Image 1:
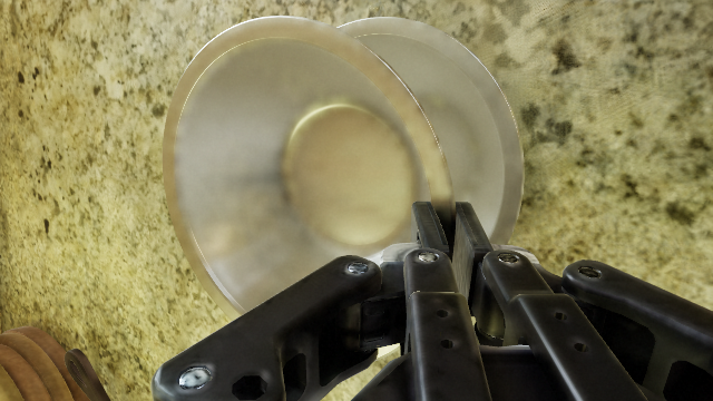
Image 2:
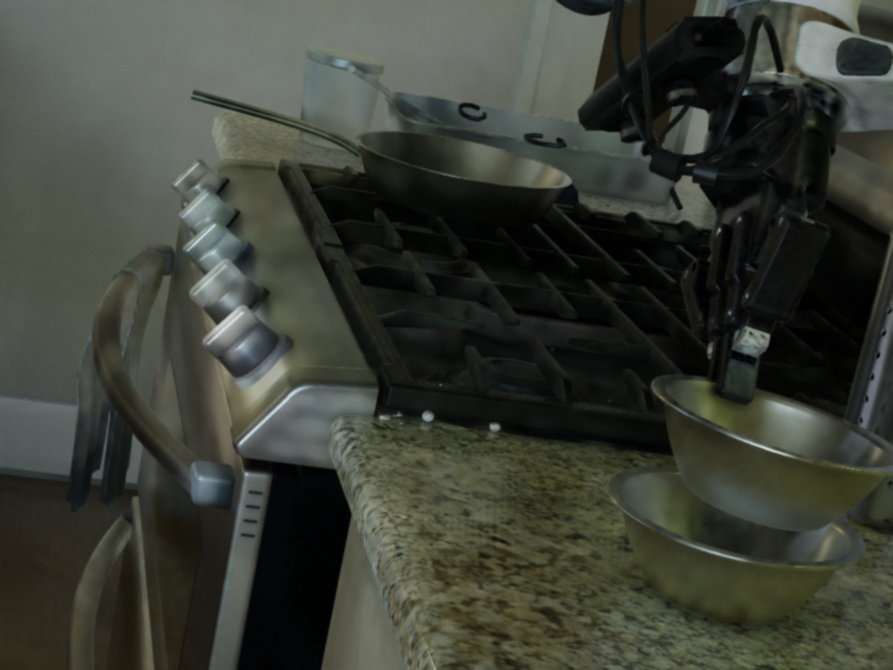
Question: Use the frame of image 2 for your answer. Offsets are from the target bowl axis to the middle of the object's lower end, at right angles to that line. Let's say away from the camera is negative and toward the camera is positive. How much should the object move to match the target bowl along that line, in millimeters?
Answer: -6 mm
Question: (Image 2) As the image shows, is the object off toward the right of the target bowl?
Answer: Yes
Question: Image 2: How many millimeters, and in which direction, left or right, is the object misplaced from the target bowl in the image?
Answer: 7 mm, right
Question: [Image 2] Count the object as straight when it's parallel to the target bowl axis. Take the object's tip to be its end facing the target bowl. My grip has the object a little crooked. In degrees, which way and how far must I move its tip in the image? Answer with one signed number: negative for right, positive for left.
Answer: -4°
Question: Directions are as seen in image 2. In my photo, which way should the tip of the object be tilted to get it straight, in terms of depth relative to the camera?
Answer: Away from the camera
